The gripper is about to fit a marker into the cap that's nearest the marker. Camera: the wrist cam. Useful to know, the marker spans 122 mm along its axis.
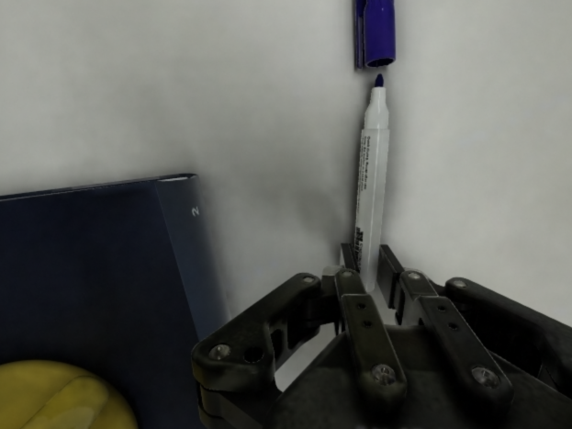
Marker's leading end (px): (379, 73)
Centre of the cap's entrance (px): (380, 62)
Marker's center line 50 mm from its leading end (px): (372, 170)
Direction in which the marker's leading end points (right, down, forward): [0.03, -0.98, -0.20]
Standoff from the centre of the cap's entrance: 5 mm
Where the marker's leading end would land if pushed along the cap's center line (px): (379, 63)
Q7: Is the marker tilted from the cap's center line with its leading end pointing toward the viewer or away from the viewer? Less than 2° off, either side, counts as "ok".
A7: Away
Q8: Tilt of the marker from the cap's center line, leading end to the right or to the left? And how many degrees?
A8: Right, 6°
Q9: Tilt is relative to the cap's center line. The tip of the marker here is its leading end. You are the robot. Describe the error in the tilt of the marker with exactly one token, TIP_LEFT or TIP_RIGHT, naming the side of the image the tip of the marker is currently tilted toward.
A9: TIP_RIGHT
